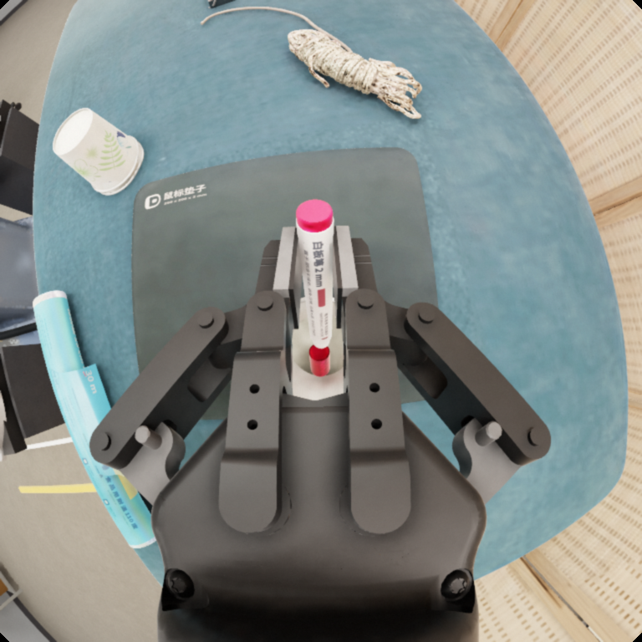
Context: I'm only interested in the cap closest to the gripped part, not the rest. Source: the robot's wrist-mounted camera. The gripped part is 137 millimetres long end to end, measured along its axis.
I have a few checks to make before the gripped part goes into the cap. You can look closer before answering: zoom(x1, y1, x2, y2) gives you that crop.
zoom(250, 310, 350, 410)
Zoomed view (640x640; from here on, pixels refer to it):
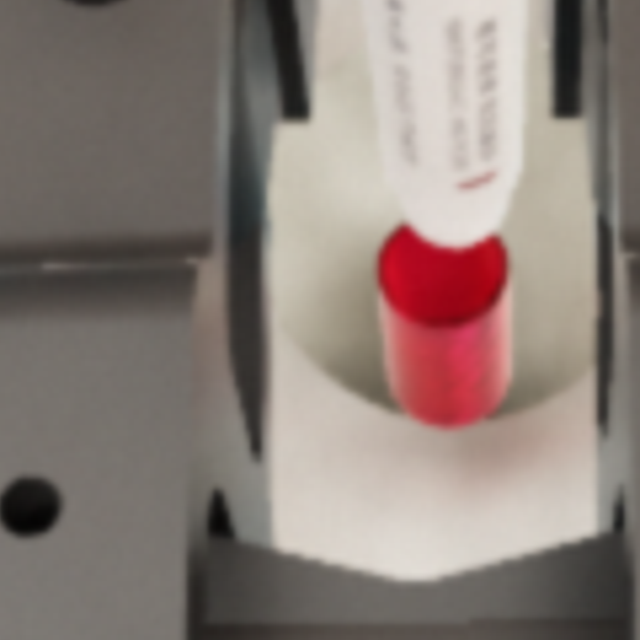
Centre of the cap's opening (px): (442, 266)
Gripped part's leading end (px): (457, 237)
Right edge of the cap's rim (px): (500, 263)
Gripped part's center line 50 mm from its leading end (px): (447, 46)
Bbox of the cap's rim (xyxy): [385, 215, 500, 319]
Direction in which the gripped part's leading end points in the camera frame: [0.02, 0.43, 0.90]
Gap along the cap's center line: 4.1 mm
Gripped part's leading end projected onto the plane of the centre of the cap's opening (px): (458, 253)
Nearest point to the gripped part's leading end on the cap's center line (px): (441, 250)
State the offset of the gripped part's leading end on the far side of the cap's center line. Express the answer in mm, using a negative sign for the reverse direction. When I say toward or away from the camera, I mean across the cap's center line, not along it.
1.6
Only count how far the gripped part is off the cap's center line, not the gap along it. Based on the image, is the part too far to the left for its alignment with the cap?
No
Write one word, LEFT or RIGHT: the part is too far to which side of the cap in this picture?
RIGHT
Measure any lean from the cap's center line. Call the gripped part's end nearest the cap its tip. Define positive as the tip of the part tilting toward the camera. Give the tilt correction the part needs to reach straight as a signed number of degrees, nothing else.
7.2
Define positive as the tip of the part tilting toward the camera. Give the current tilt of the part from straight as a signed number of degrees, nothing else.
-7.2
